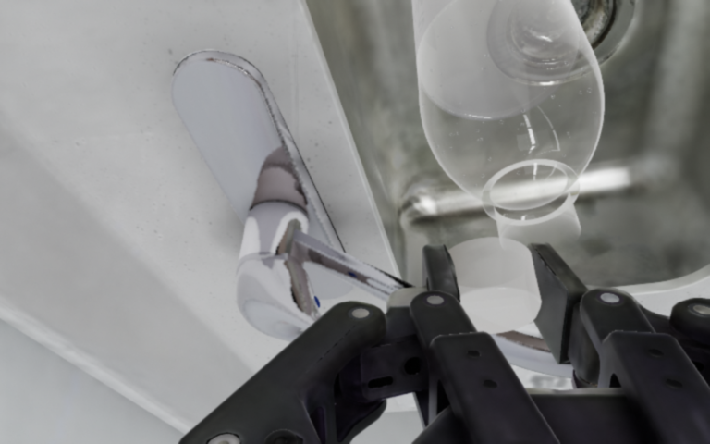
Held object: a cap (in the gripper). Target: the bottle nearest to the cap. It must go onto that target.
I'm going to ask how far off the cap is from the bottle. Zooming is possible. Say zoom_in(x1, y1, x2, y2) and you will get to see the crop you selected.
zoom_in(280, 54, 670, 444)
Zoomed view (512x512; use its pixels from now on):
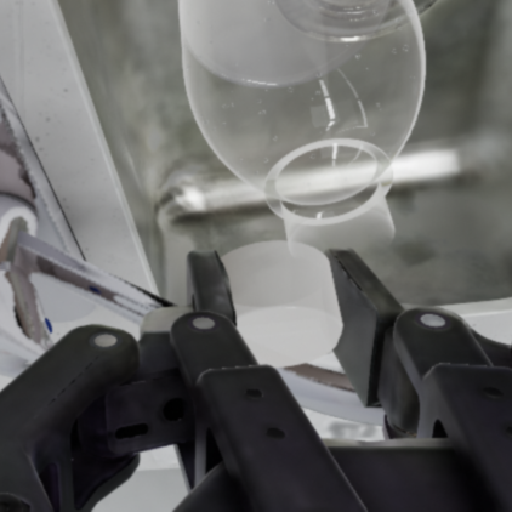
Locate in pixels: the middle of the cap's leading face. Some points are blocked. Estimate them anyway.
(268,276)
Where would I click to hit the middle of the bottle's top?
(328,188)
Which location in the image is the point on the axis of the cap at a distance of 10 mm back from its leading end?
(273,311)
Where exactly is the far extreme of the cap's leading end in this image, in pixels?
(276,305)
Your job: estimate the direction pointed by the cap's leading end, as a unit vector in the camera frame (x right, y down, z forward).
[0.03, -0.79, 0.61]
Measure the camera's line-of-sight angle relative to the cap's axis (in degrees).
58
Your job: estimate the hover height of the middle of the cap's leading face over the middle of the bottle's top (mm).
27.1
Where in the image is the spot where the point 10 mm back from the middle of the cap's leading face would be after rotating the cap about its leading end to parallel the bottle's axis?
(273,310)
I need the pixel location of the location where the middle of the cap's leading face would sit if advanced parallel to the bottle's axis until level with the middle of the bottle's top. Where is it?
(255,193)
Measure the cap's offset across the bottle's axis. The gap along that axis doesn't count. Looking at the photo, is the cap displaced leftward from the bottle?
Yes
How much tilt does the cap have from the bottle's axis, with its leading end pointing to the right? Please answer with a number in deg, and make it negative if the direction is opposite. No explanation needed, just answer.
0
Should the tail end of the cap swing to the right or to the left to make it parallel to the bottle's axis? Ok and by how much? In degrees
0 deg
